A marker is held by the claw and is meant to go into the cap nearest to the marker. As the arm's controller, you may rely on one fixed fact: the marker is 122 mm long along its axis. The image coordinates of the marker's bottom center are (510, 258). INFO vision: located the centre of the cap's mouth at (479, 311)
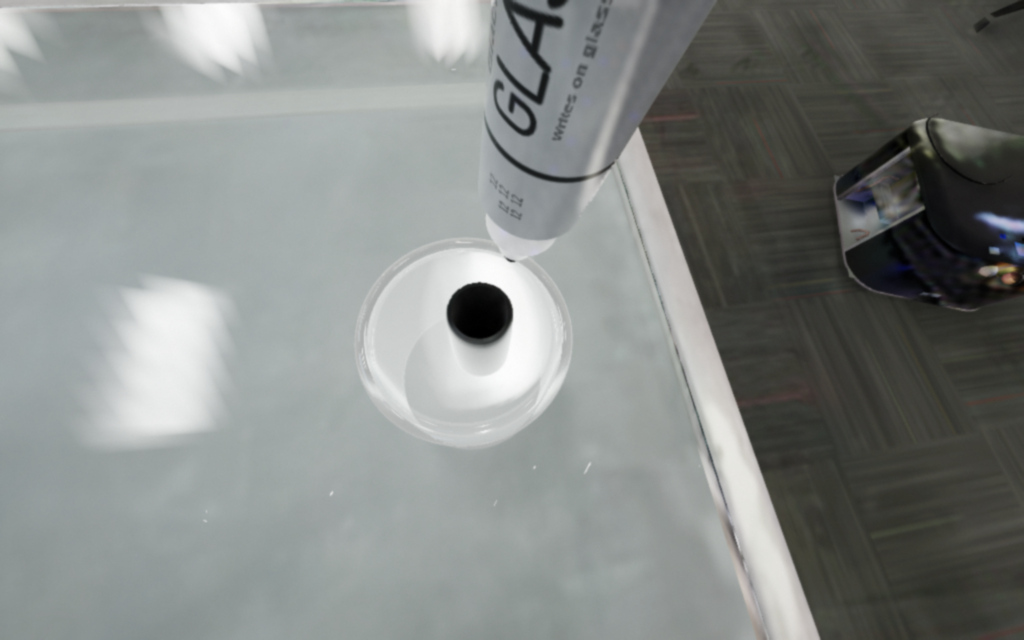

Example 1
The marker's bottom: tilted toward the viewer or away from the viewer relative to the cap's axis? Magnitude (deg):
5° away
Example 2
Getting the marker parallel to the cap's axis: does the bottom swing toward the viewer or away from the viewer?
Toward
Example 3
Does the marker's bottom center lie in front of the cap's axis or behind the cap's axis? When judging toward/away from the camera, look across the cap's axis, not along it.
Behind
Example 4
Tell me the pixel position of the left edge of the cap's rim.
(451, 309)
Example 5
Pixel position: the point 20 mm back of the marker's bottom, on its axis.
(528, 206)
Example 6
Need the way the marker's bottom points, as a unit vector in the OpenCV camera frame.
[-0.14, 0.24, 0.96]
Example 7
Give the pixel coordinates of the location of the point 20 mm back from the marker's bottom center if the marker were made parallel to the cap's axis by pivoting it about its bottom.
(519, 195)
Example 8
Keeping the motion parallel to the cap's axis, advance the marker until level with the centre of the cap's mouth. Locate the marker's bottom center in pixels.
(506, 287)
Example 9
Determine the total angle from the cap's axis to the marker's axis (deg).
7
